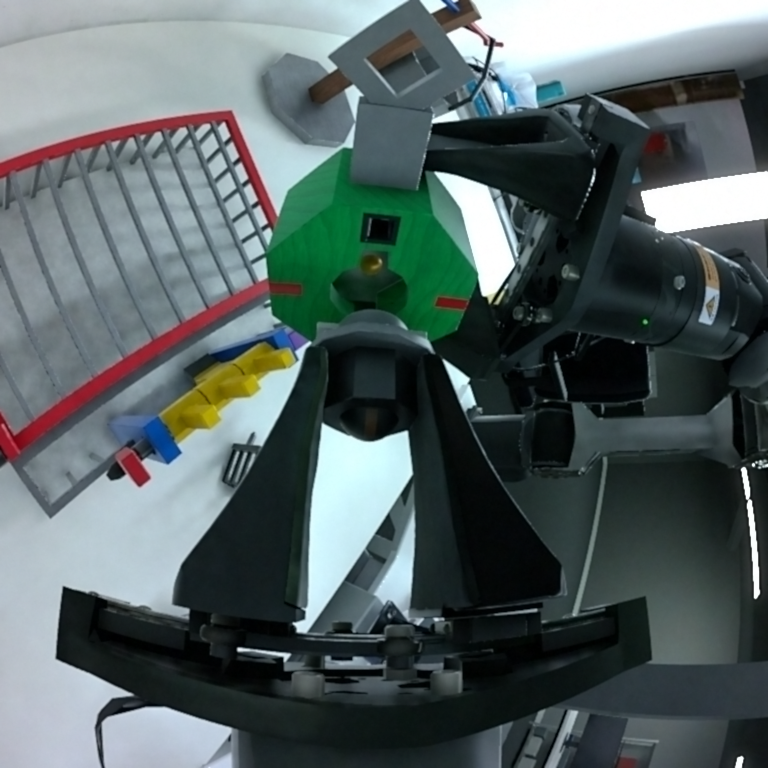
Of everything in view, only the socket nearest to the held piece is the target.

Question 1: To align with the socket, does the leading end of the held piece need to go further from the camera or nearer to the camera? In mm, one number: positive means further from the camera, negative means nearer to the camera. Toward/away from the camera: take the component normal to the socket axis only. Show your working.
Leading end at (371, 330), socket at (369, 294)
Gap along the axis ≈ 8.6 mm
Pushed straight in, it lands at (372, 311)
Its miss has a component of 16.7 px further from the camera
Scale that way ≈ 2.09 px/mm
Offset = 16.7 / 2.09 = 8.0 mm
Final answer: -8.0
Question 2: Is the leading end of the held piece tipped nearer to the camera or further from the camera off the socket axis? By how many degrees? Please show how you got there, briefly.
If it were straight, the held piece would be seen about 50° from end-on
It's seen about 52° from end-on
Its back end leans 52 - 50 = 2° further from the camera, so its leading end points nearer to the camera
Final answer: nearer, 2°
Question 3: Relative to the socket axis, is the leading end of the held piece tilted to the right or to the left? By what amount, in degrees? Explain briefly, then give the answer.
Leading end at (371, 330)
30 mm back along its center line: (369, 413)
If it were straight, that would be at (370, 412)
The difference has a component of 1.3 px to the left
At about 3.53 px/mm, that's 1.3 / 3.53 = 0.4 mm
Its back end leans asin(0.4 / 30) = 1° that way, so its leading end points to the right
Final answer: right, 1°
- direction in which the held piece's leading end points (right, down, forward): [0.01, -0.86, 0.50]
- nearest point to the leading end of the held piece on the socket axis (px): (369, 313)
